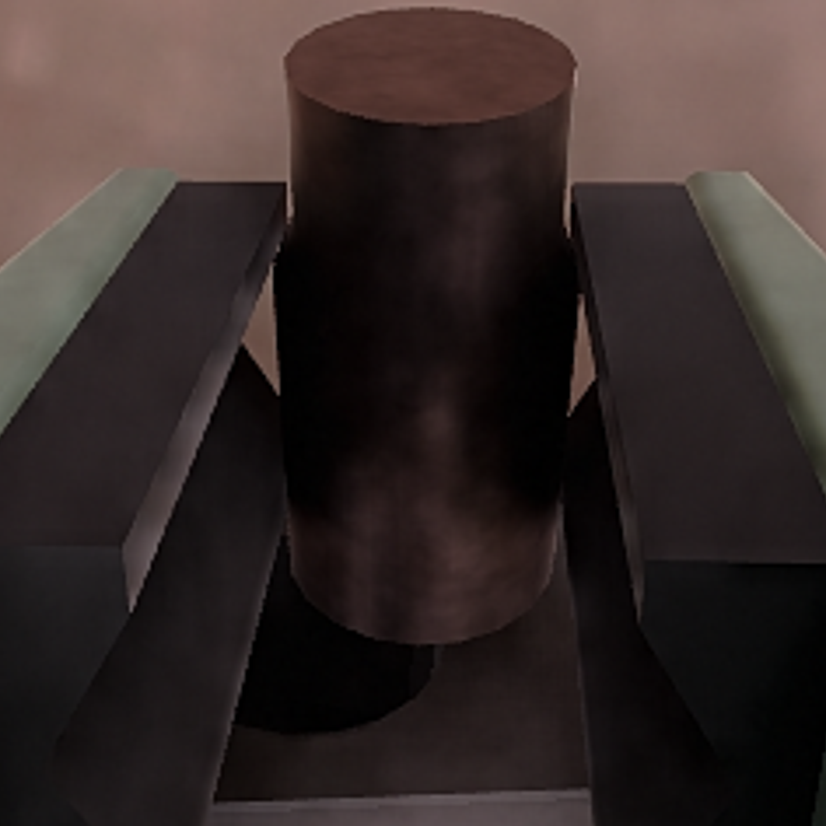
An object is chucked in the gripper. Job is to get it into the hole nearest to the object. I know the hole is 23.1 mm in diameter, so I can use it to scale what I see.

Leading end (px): (421, 549)
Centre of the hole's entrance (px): (299, 626)
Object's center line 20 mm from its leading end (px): (425, 324)
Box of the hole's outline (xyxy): [151, 535, 446, 734]
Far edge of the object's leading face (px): (423, 467)
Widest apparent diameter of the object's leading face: 265 px
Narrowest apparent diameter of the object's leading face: 177 px
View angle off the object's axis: 48 deg
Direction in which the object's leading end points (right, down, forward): [0.00, 0.77, 0.64]
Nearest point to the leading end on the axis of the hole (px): (302, 537)
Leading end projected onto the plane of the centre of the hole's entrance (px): (411, 638)
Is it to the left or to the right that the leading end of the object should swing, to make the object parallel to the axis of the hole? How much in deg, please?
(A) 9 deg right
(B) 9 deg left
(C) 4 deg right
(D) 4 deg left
D
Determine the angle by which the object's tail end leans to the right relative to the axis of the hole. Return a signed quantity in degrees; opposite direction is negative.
-4
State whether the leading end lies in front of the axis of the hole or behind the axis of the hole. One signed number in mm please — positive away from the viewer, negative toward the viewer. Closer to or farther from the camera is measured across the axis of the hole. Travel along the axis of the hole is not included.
0
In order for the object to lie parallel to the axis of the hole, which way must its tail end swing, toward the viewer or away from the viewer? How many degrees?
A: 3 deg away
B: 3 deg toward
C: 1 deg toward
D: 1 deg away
A
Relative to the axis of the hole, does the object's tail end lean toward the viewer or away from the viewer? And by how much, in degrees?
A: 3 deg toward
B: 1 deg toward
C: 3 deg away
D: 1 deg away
A
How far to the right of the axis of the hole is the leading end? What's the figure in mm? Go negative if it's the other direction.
9
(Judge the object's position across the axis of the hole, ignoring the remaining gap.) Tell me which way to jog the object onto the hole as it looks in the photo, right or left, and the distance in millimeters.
Left, 9 millimeters
